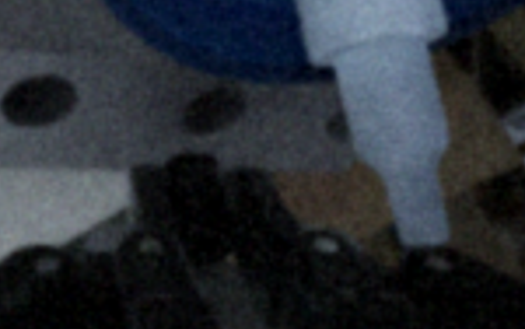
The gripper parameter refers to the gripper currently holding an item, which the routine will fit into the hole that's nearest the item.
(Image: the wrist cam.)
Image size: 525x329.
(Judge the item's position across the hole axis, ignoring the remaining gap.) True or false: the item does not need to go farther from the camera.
True
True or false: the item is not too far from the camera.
False
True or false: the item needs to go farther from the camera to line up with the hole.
False
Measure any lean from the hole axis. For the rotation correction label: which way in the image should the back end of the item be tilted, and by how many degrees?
Right, 13°
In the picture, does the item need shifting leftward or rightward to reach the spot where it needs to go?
It needs shifting rightward.
